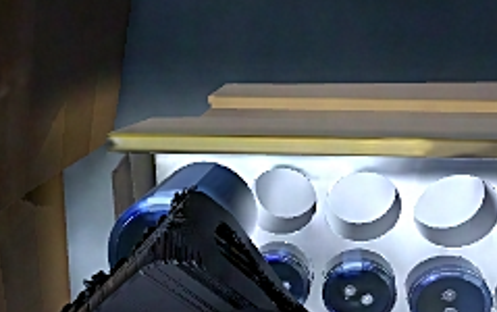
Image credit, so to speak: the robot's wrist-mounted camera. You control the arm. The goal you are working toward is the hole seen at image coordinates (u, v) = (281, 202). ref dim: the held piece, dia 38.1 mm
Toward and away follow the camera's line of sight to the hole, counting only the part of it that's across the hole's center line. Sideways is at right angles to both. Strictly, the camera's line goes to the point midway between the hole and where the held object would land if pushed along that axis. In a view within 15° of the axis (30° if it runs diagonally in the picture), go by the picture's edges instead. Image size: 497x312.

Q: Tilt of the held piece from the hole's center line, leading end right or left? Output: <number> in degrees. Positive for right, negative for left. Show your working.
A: Leading end at (206, 211)
10 mm back along its center line: (200, 219)
If it were straight, that would be at (199, 219)
The difference has a component of 0.2 px right
At about 2.8 px/mm, that's 0.2 / 2.8 = 0.1 mm
Its rear end leans asin(0.1 / 10) = 1° that way, so its leading end points left
Final answer: -1
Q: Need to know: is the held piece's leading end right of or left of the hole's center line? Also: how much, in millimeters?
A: Left, 27.4 mm
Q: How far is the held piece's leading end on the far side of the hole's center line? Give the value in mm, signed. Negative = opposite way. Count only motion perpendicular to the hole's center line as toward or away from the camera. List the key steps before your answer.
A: Leading end at (206, 211), hole at (281, 202)
Gap along the axis ≈ 108.7 mm
Pushed straight in, it lands at (251, 155)
Its miss has a component of 28.6 px toward the camera
Scale that way ≈ 1.75 px/mm
Offset = 28.6 / 1.75 = 16.3 mm
Final answer: -16.3
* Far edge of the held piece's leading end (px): (185, 252)
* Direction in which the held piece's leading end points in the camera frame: [0.30, -0.37, 0.88]
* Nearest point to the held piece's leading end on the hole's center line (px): (251, 280)
